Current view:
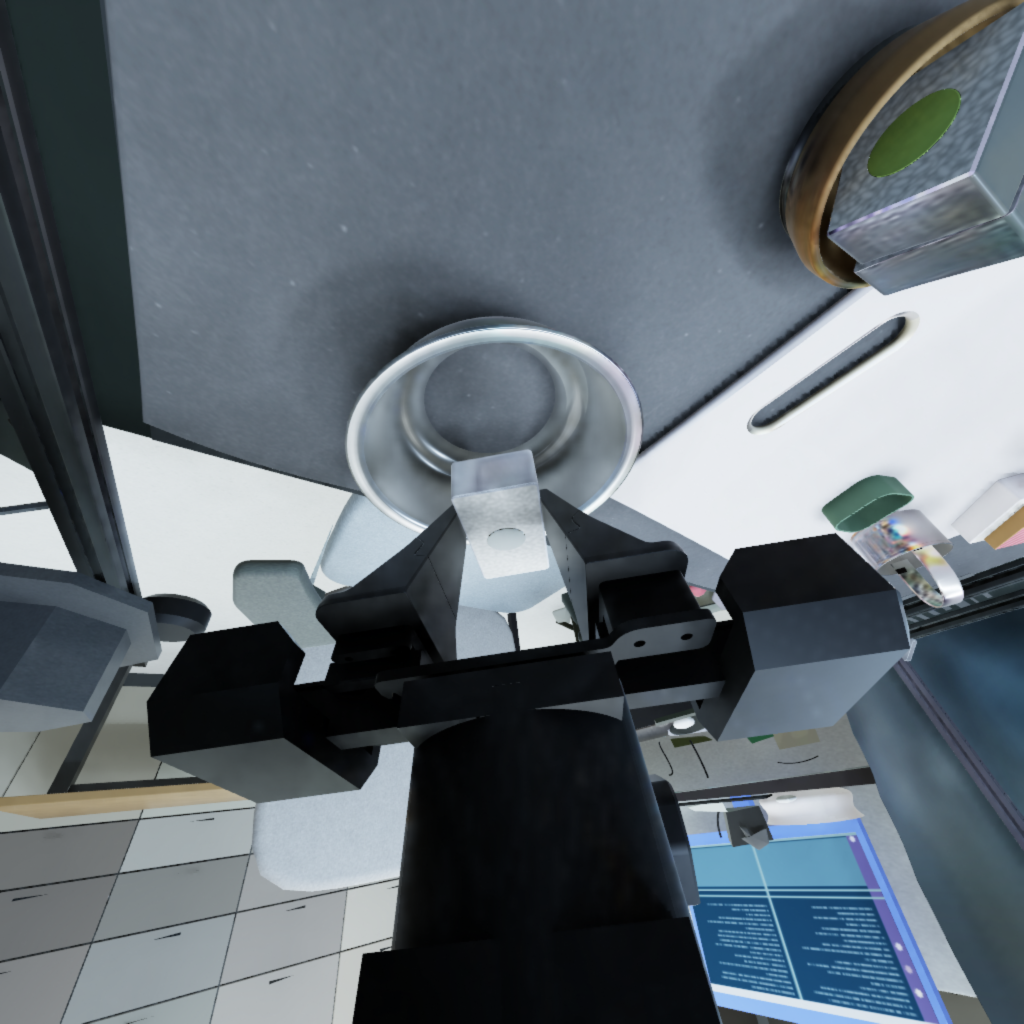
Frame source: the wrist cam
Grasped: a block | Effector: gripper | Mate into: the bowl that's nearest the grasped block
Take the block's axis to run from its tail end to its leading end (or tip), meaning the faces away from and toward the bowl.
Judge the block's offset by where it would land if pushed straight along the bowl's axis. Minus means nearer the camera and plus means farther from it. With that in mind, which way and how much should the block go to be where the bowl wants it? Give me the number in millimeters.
-27 mm
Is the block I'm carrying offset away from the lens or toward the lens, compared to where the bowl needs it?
It's offset away from the lens.
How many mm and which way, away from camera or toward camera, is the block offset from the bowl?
27 mm away from the camera.
